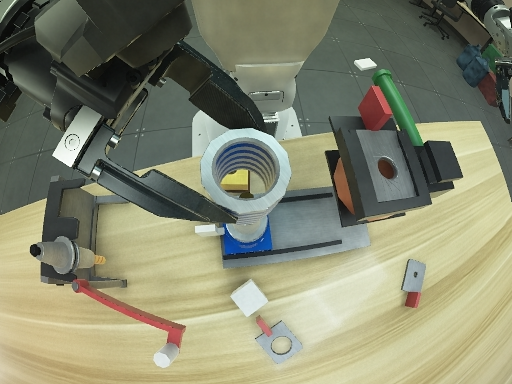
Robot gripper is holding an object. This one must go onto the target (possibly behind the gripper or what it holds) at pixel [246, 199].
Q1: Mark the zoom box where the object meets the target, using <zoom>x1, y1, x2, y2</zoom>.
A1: <zoom>190, 130, 300, 240</zoom>
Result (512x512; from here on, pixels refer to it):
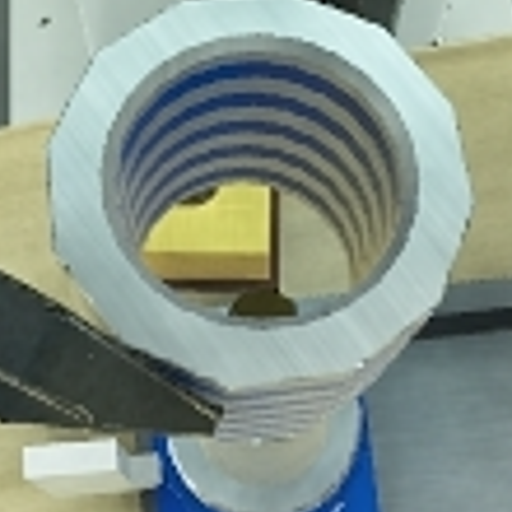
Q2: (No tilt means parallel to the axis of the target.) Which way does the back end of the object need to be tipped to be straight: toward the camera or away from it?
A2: The back end needs to be tipped away from the camera.
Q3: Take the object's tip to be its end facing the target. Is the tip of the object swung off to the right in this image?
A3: No.
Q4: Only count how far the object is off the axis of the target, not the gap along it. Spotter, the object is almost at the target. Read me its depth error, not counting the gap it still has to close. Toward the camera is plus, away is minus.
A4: -4 mm
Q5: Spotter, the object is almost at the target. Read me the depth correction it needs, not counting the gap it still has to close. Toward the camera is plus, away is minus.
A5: +4 mm
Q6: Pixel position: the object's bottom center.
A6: (242, 287)
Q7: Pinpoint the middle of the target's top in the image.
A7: (262, 324)
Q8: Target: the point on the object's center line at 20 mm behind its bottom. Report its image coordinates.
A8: (249, 243)
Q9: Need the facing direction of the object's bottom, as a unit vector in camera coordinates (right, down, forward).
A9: [-0.10, 0.28, 0.95]
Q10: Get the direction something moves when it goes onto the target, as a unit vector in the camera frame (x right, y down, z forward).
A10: [-0.04, 0.32, 0.95]
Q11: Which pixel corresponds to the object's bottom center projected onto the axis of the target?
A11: (262, 311)
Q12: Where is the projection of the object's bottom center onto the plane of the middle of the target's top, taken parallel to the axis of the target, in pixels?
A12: (243, 300)
